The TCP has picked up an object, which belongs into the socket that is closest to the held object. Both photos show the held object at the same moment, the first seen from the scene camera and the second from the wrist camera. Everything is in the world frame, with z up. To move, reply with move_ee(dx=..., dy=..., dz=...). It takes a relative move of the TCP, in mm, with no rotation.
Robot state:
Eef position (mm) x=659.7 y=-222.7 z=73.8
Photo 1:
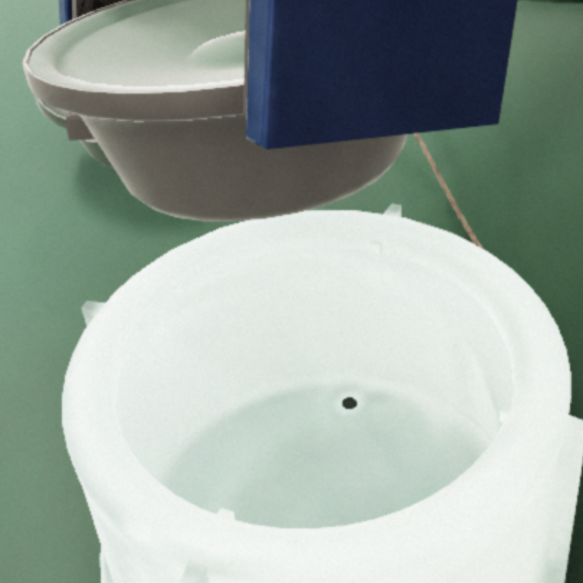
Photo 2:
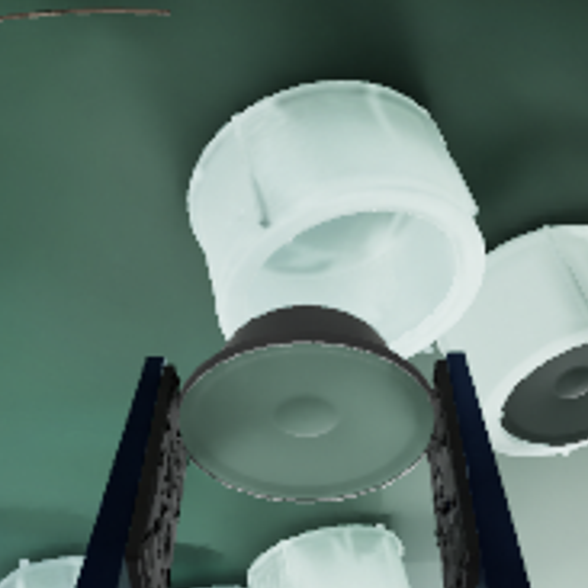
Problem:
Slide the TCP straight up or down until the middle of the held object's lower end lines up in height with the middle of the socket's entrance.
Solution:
move_ee(dx=0.0, dy=0.0, dz=-18.0)
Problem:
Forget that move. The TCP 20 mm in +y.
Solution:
move_ee(dx=0.0, dy=20.0, dz=0.0)
